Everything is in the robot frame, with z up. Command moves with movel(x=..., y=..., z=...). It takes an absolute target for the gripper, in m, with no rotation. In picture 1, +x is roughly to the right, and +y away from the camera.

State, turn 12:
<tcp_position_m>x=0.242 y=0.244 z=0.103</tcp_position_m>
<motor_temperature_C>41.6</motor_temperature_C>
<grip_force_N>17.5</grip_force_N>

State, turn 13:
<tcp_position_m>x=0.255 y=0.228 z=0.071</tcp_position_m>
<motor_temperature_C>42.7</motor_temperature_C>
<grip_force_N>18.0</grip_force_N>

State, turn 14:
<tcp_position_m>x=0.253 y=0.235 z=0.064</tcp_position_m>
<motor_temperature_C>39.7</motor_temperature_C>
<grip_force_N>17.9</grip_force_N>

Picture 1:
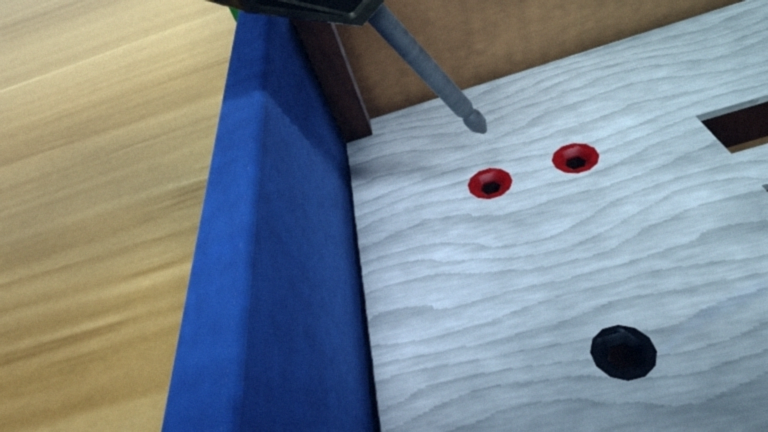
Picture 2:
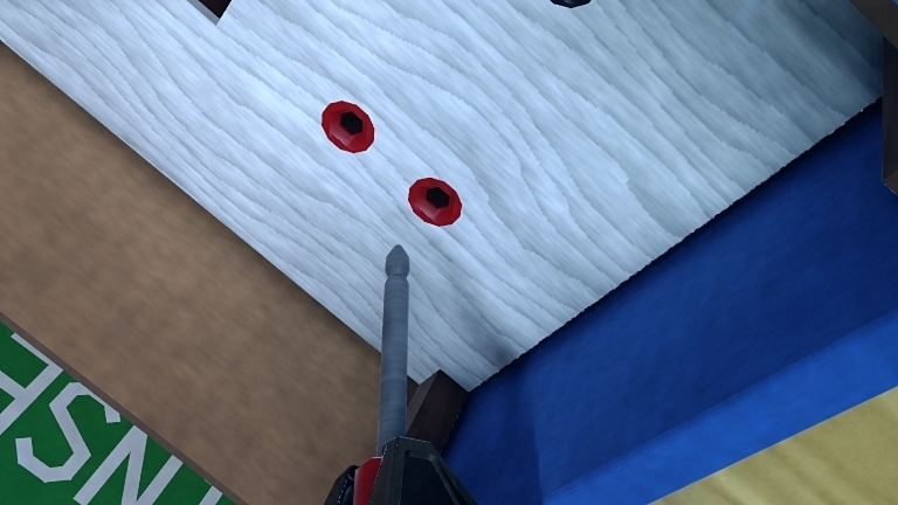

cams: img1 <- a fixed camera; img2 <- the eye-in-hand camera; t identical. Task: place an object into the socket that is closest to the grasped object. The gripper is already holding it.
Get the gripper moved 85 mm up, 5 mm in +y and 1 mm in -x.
movel(x=0.252, y=0.240, z=0.149)
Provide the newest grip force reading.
17.9 N
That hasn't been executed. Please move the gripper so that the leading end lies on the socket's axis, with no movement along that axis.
movel(x=0.252, y=0.235, z=0.064)
